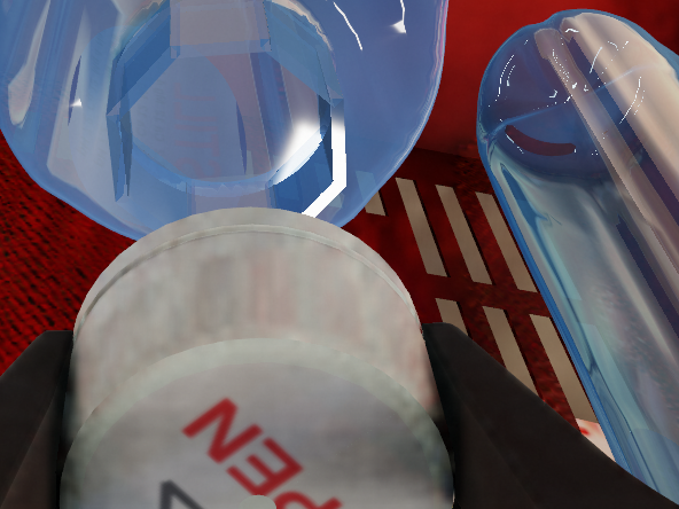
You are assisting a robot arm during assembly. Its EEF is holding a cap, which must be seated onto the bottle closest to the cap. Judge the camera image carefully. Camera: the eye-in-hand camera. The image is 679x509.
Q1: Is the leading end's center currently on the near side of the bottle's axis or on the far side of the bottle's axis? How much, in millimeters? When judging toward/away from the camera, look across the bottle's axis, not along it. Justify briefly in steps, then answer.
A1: Leading end at [246, 359], bottle at [227, 151]
Gap along the axis ≈ 23.7 mm
Pushed straight on, it lands at [235, 229]
Its miss has a component of 79.1 px to the far side
Scale that way ≈ 8.24 px/mm
Offset = 79.1 / 8.24 = 9.6 mm
So: far side, 9.6 mm
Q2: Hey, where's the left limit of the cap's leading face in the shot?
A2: [71, 373]
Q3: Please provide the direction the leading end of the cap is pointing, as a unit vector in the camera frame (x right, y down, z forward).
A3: [-0.02, -0.38, 0.92]
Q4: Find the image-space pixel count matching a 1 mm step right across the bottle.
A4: 9.4
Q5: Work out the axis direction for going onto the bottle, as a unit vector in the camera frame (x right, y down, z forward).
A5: [-0.03, -0.38, 0.92]
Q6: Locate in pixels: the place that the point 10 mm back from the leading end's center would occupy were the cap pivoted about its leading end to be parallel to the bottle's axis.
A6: [252, 430]
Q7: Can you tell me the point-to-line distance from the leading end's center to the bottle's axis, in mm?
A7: 9.6 mm
